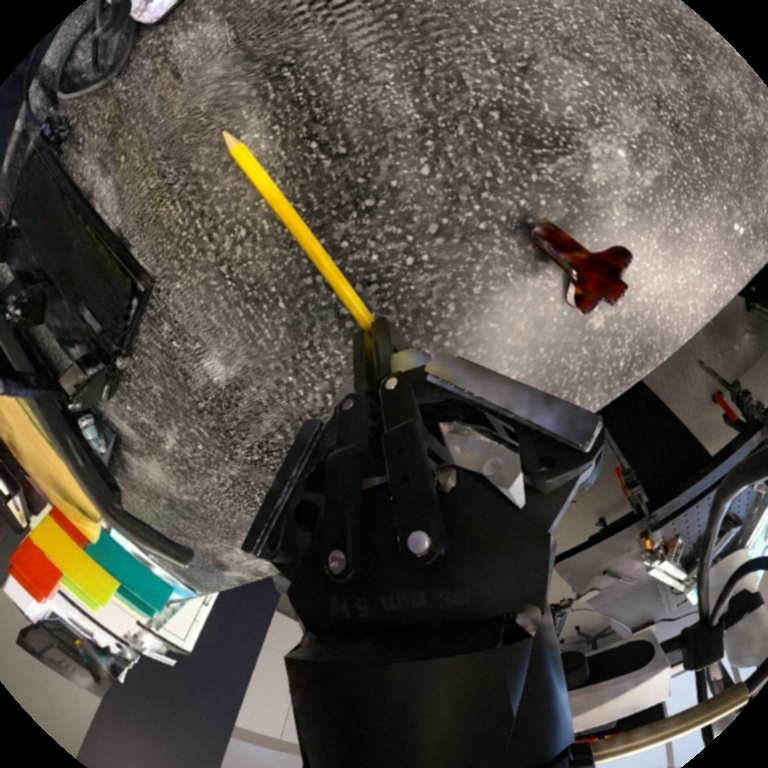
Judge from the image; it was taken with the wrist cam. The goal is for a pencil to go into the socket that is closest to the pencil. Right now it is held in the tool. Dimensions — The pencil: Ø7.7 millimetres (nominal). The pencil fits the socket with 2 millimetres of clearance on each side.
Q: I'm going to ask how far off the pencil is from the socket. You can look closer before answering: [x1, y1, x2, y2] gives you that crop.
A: [420, 390, 520, 490]
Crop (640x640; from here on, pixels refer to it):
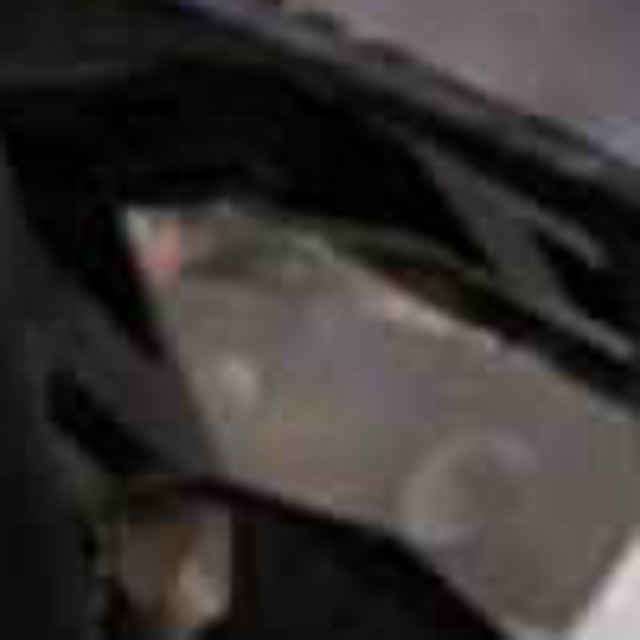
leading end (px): [158, 260]
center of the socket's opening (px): [201, 405]
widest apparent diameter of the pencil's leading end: 76 px
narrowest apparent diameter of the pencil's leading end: 49 px
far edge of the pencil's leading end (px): [144, 241]
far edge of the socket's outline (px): [180, 376]
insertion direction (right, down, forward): [0.57, 0.76, 0.32]
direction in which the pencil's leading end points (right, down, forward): [0.54, 0.70, 0.47]
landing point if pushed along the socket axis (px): [230, 363]
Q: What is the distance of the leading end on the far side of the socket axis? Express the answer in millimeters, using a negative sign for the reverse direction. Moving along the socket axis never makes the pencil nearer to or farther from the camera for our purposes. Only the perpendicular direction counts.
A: 2.8
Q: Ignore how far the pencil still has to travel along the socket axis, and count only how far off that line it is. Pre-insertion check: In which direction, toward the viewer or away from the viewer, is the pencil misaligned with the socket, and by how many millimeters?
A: Away from the viewer, 2.8 mm
